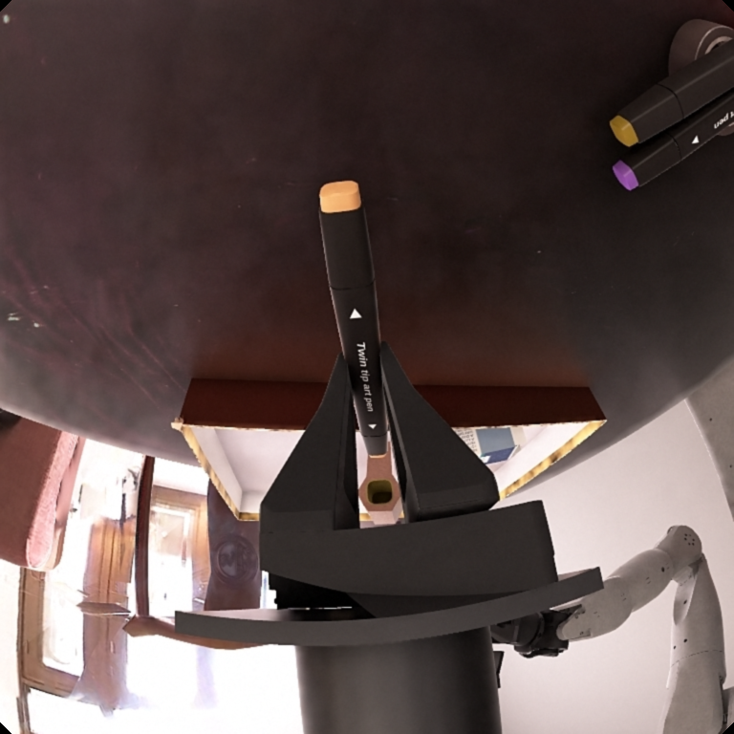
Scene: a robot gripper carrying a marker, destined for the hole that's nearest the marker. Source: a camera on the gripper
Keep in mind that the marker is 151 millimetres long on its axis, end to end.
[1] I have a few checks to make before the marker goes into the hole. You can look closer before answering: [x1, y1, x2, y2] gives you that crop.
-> [290, 380, 460, 550]
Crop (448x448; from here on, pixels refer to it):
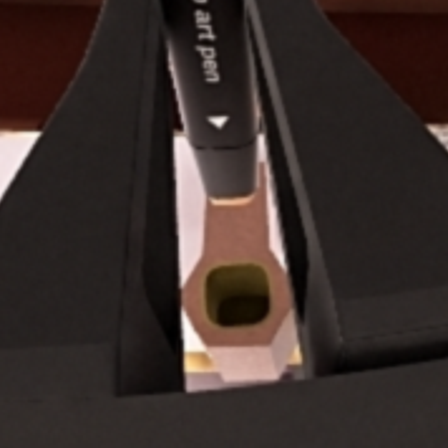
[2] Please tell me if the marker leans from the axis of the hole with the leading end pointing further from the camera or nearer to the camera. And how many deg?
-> 3° nearer
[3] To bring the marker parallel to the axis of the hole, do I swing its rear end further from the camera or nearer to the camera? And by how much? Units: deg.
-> 3° nearer
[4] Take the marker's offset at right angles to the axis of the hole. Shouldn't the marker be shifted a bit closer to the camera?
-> No
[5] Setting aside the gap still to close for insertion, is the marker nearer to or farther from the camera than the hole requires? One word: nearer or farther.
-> nearer
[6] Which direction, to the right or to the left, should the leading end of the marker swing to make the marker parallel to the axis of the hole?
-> Right
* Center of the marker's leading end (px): (231, 185)
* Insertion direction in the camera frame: [0.12, 0.60, 0.79]
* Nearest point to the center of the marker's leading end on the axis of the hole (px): (200, 180)
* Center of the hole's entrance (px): (237, 294)
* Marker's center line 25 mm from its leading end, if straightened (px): (219, 135)
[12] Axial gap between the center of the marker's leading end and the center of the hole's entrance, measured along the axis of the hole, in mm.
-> Hard to tell from this far: about 71 to 101 mm. A closer look would settle it.
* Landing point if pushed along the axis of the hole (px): (259, 297)
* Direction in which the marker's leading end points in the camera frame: [0.09, 0.64, 0.76]
